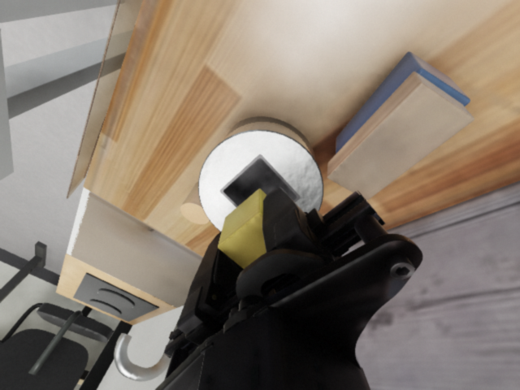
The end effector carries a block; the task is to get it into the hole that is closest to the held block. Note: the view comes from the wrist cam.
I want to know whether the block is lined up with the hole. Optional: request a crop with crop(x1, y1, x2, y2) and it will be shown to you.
crop(170, 110, 350, 290)
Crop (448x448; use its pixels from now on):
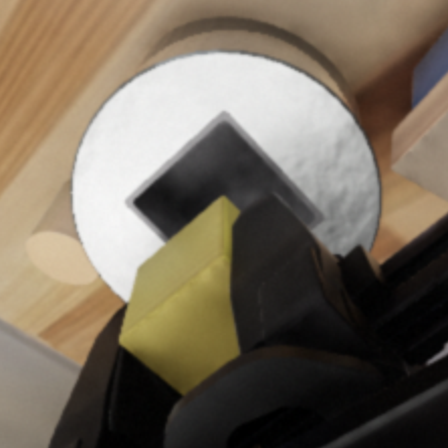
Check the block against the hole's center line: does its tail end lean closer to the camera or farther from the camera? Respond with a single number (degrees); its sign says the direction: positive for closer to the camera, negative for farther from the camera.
-1.0
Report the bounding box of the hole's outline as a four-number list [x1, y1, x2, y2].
[130, 118, 317, 291]
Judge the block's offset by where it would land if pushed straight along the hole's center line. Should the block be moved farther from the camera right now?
No
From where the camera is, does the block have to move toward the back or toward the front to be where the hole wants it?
front
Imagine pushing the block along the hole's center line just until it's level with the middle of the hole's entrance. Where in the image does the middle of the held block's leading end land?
[224, 258]
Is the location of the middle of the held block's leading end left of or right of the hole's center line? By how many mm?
right, 2 mm
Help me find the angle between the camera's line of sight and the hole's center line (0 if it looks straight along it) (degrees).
23.1°
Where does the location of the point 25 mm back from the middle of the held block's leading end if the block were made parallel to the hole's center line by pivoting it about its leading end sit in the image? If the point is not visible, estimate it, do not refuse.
[215, 334]
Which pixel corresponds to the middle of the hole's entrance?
[223, 210]
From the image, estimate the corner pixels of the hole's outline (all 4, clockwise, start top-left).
[130, 202], [224, 118], [317, 217], [223, 291]
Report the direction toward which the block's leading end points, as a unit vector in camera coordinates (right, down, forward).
[0.00, -0.41, 0.91]
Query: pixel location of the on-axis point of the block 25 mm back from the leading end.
[222, 337]
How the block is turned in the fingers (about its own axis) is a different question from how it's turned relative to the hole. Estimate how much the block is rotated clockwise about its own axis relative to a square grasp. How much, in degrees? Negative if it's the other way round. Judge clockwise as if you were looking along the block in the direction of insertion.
1.0
